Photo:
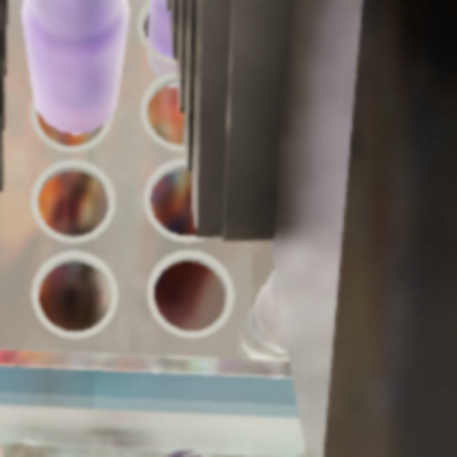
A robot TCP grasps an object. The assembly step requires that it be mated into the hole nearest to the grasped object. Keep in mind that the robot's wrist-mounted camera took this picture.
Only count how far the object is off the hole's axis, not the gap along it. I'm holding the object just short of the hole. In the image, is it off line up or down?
down
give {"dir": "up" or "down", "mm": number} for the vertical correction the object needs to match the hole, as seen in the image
{"dir": "up", "mm": 4}
